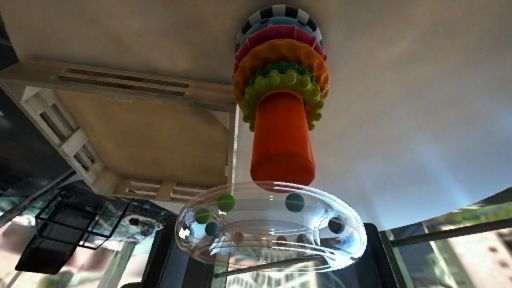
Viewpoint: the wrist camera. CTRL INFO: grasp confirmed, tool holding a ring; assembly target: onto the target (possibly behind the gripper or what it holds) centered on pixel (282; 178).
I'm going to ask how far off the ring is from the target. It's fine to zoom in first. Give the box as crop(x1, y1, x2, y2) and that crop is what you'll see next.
crop(130, 48, 370, 288)
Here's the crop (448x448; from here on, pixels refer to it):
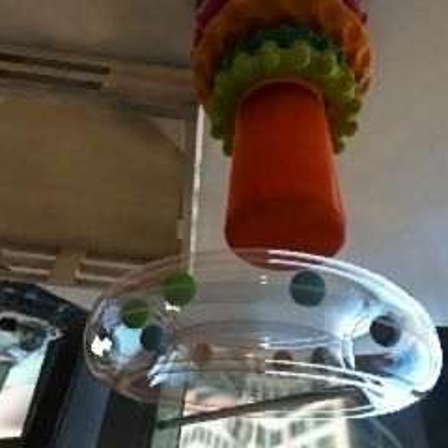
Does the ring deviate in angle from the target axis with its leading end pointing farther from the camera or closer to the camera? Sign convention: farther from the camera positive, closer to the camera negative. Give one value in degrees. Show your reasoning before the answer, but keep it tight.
If it were straight, the ring would be seen about 65° from end-on
It's seen about 71° from end-on
Its tail end leans 71 - 65 = 6° farther from the camera, so its leading end points closer to the camera
Answer: -6
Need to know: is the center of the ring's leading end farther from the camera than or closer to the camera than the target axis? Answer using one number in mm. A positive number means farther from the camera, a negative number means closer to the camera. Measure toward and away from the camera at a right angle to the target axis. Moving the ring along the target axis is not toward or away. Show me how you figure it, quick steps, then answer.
Leading end at (257, 309), target at (285, 243)
Gap along the axis ≈ 24.6 mm
Pushed straight on, it lands at (259, 234)
Its miss has a component of 8.2 px closer to the camera
Scale that way ≈ 1.84 px/mm
Offset = 8.2 / 1.84 = 4.5 mm
Answer: -4.5
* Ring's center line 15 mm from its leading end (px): (256, 369)
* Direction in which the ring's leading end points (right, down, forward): [0.06, -0.78, 0.62]
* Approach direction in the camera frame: [0.06, -0.71, 0.70]
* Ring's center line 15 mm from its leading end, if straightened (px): (256, 368)
